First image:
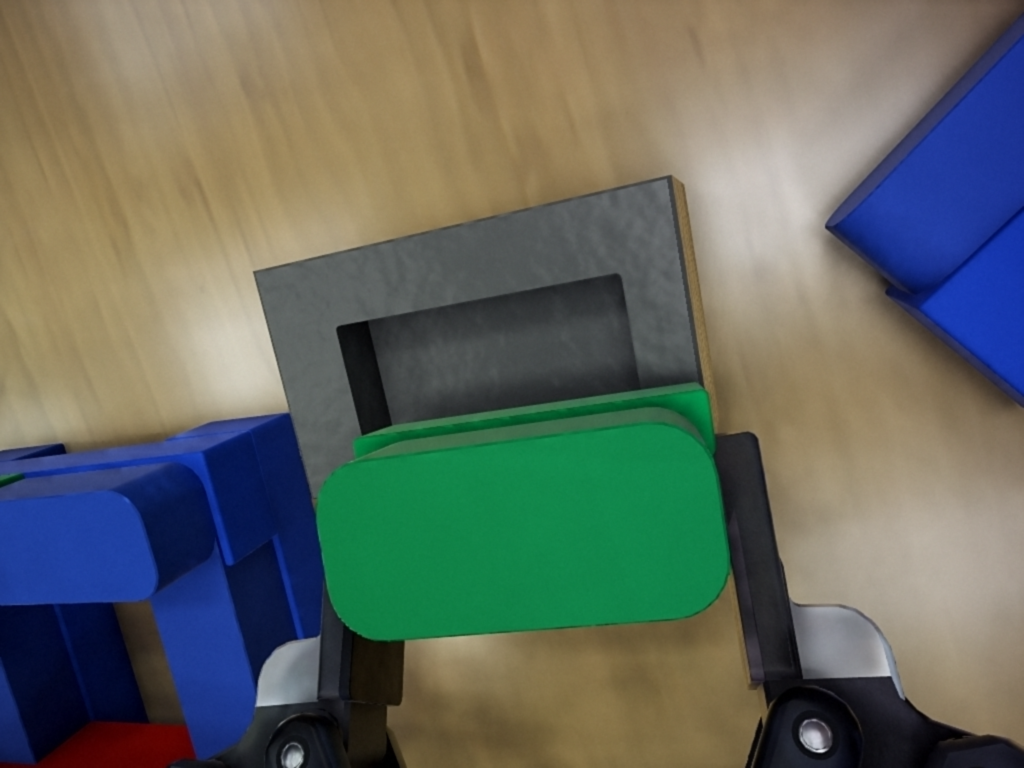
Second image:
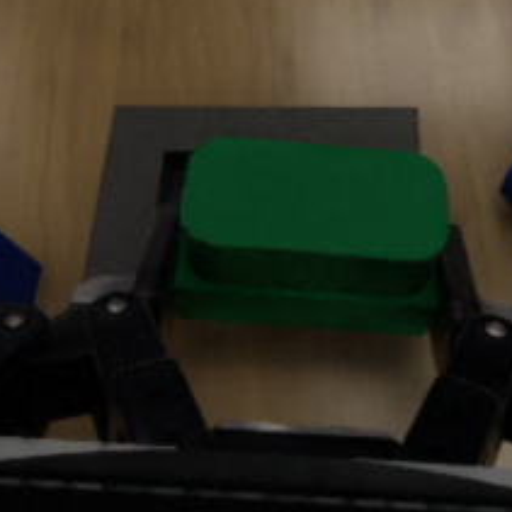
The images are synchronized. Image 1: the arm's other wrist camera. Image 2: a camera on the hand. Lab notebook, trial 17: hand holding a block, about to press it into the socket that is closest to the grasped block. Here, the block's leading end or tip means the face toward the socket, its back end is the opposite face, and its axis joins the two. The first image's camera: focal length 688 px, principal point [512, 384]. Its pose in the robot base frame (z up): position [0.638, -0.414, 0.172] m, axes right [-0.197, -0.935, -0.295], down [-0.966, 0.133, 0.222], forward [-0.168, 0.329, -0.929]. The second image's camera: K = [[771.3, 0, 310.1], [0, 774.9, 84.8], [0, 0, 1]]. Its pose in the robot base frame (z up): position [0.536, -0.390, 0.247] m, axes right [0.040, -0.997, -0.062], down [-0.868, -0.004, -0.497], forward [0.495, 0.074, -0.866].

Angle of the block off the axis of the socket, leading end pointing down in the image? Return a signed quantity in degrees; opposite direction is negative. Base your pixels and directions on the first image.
9
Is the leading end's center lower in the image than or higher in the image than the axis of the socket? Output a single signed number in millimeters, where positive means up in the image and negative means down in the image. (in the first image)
-18.4
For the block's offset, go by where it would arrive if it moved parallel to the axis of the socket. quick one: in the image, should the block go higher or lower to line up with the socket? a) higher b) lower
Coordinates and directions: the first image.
a
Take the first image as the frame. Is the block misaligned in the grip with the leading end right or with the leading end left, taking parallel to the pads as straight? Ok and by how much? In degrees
Left, 1 degree
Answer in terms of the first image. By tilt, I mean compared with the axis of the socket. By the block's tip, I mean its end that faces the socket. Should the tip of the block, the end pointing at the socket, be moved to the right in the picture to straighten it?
Yes
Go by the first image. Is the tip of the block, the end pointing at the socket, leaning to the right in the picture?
No
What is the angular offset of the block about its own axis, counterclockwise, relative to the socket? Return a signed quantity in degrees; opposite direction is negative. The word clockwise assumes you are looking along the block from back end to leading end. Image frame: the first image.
0
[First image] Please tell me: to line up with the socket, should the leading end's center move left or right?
Left
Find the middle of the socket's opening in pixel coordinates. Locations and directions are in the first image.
[483, 377]
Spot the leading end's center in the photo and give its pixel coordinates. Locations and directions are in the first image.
[549, 481]
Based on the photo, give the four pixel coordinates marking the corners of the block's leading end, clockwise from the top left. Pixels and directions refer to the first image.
[389, 425], [699, 381], [723, 542], [413, 572]
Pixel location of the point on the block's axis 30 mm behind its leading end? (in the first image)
[522, 520]
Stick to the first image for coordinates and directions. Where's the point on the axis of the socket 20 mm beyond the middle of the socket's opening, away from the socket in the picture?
[447, 400]
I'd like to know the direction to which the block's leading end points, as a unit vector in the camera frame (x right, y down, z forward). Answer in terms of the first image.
[0.20, -0.07, 0.98]
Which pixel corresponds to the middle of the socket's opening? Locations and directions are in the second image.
[266, 203]
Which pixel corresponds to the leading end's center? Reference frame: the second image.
[304, 269]
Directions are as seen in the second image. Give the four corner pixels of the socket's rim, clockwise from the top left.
[164, 151], [378, 153], [378, 261], [148, 257]
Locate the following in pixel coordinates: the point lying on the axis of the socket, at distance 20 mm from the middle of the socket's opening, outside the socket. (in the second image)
[258, 176]
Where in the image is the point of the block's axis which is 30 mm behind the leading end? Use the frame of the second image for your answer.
[313, 215]
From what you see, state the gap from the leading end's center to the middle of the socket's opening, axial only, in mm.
8.3 mm
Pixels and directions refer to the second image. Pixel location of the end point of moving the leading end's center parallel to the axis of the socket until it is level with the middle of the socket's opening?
[306, 278]
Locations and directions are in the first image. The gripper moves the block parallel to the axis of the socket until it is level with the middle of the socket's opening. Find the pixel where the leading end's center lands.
[559, 467]
